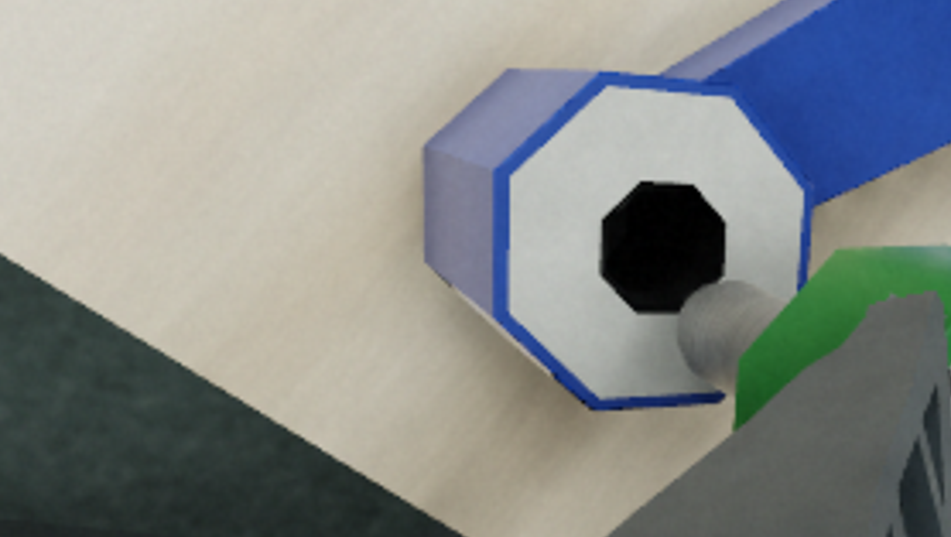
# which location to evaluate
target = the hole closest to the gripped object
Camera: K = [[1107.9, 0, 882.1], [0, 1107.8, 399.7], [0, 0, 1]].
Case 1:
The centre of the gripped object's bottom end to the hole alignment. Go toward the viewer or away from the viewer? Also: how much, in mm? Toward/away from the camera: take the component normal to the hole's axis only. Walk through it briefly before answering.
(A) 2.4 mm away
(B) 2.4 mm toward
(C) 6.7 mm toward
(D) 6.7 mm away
Leading end at (713, 324), hole at (664, 248)
Gap along the axis ≈ 4.8 mm
Pushed straight in, it lands at (697, 316)
Its miss has a component of 57.1 px away from the viewer
Scale that way ≈ 8.48 px/mm
Offset = 57.1 / 8.48 = 6.7 mm
Answer: C

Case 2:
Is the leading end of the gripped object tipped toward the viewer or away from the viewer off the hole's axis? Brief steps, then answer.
If it were straight, the gripped object would be seen about 26° from end-on
It's seen about 35° from end-on
Its tail end leans 35 - 26 = 9° away from the viewer, so its leading end points toward the viewer
Answer: Toward

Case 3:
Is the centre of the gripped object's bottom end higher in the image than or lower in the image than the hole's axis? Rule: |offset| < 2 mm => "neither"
Lower

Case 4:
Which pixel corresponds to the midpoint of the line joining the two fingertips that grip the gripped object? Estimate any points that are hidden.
(926, 424)

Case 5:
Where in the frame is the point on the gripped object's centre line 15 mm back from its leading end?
(791, 365)

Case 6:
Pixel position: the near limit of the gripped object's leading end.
(675, 309)

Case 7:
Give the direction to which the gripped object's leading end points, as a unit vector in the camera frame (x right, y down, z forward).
[-0.62, -0.32, 0.71]

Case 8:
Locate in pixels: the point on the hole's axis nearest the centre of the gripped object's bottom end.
(680, 255)

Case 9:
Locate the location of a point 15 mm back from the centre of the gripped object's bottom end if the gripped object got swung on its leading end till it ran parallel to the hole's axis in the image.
(774, 354)
